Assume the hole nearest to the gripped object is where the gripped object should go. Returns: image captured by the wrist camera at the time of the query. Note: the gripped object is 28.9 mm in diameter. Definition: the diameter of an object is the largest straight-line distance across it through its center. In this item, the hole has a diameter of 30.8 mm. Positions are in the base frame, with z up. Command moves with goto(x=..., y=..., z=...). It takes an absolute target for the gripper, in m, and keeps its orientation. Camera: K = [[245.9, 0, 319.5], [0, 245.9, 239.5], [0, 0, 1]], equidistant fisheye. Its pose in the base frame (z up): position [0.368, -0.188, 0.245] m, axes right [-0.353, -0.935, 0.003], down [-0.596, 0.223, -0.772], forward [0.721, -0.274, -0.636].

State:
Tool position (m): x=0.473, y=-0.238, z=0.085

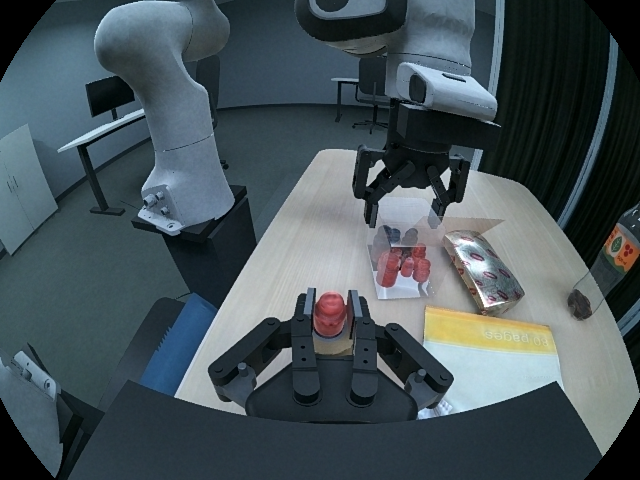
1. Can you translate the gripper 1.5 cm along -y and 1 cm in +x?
goto(x=0.483, y=-0.253, z=0.085)
